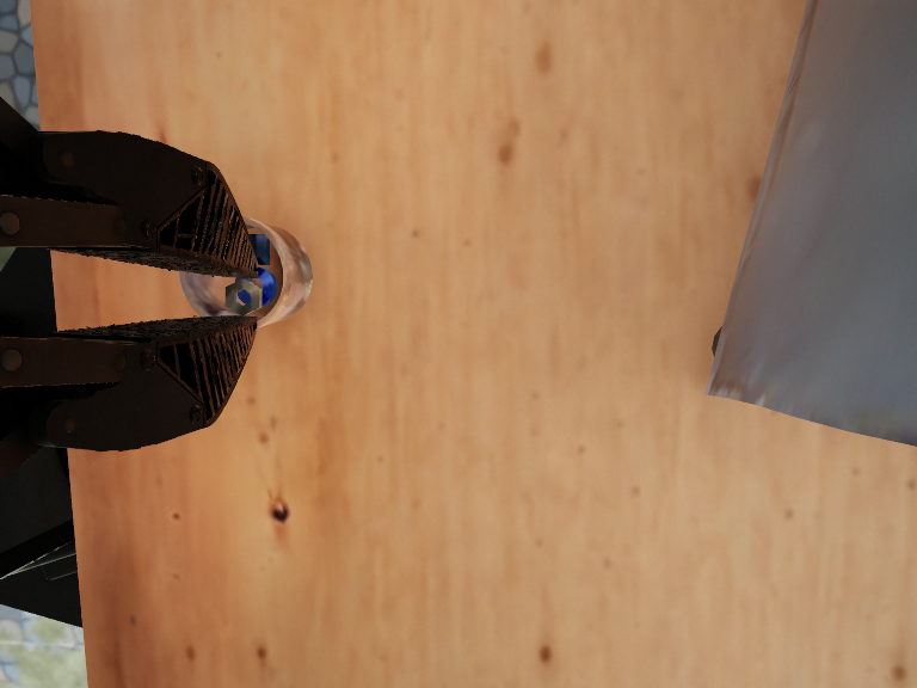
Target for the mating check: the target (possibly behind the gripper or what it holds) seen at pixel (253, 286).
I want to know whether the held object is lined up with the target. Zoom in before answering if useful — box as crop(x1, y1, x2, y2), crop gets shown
crop(180, 210, 330, 360)
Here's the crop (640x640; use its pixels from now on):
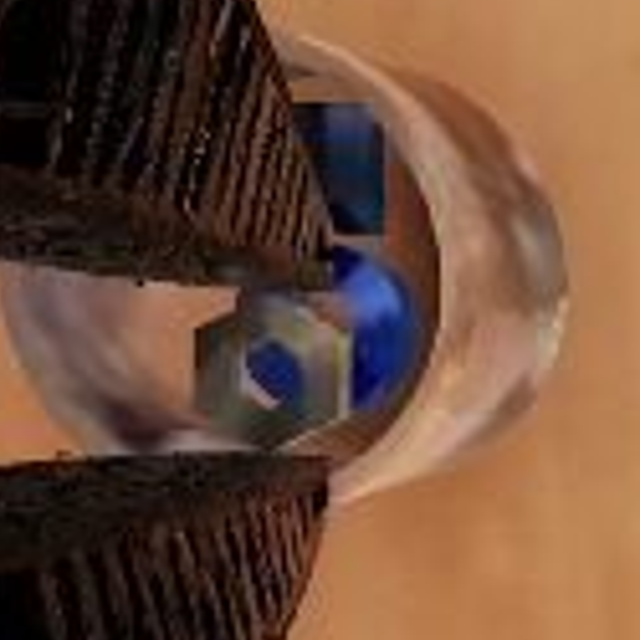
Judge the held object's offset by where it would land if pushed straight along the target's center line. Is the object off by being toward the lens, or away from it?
Toward the lens, 8.6 mm.
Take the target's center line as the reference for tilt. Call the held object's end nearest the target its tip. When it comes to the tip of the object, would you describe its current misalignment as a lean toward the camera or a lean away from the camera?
Away
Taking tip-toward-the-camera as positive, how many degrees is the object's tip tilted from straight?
-18 degrees
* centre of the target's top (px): [314, 325]
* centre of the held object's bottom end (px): [278, 373]
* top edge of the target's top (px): [313, 238]
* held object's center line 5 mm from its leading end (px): [267, 373]
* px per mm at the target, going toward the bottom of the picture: 10.9
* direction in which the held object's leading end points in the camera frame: [-0.19, -0.08, 0.98]
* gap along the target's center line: 23.0 mm
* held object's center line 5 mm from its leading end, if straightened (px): [247, 372]
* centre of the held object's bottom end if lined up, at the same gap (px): [179, 320]
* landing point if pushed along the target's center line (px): [404, 373]
